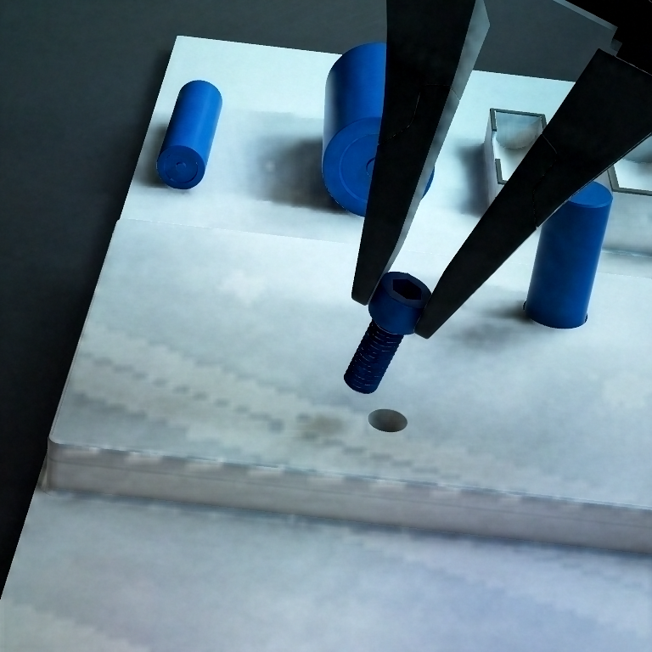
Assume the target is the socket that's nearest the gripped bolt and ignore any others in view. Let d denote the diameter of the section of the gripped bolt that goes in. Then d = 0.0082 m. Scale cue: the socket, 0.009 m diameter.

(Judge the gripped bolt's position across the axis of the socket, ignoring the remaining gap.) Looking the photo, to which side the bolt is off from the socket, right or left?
Left
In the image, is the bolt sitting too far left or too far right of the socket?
Left
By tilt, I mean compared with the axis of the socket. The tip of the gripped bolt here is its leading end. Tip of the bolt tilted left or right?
Left
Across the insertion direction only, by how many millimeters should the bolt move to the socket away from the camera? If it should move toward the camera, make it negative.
-2 mm
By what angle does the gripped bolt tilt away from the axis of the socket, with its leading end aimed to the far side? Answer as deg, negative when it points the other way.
4
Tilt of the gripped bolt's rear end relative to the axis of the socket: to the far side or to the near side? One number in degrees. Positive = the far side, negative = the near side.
-4
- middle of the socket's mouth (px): [387, 420]
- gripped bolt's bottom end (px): [359, 383]
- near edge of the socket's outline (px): [385, 431]
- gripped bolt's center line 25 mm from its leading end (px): [401, 301]
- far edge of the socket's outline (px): [388, 409]
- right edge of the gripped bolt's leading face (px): [376, 389]
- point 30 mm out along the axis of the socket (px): [404, 309]
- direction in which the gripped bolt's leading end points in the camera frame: [-0.36, 0.74, 0.57]
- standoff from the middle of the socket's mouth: 8 mm
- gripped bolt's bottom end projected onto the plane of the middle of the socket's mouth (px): [355, 411]
